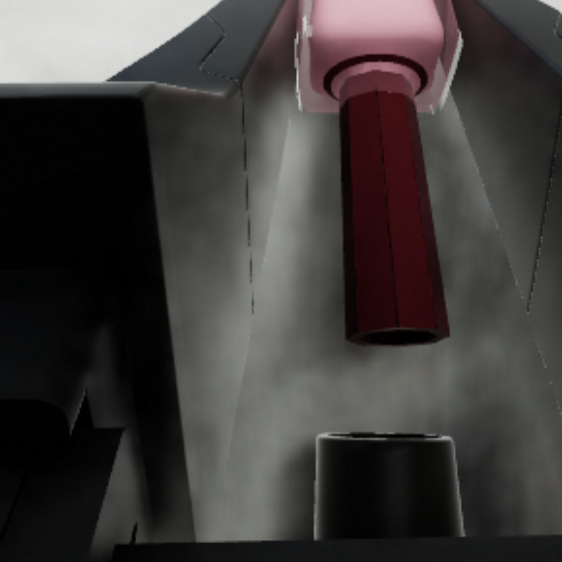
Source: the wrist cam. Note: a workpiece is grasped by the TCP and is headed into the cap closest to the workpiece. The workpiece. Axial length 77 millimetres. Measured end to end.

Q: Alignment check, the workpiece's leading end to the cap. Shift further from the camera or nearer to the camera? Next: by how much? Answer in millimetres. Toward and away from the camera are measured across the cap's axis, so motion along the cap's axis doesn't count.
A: Can't tell exactly from this view: somewhere between 7.0 mm nearer and 12.0 mm further. I'd look again from closer, or from another side.
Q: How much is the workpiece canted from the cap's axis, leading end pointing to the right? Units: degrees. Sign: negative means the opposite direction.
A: +2
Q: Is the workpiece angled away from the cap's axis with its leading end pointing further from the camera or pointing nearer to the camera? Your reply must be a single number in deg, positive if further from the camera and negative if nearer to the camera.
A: -4
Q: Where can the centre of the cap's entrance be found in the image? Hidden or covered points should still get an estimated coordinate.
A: x=384, y=435
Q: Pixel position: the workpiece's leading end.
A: x=397, y=338
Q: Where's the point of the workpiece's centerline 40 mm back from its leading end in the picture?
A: x=371, y=40
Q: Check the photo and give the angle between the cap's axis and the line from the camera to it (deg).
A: 88 degrees
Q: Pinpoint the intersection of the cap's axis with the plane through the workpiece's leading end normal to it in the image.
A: x=380, y=343
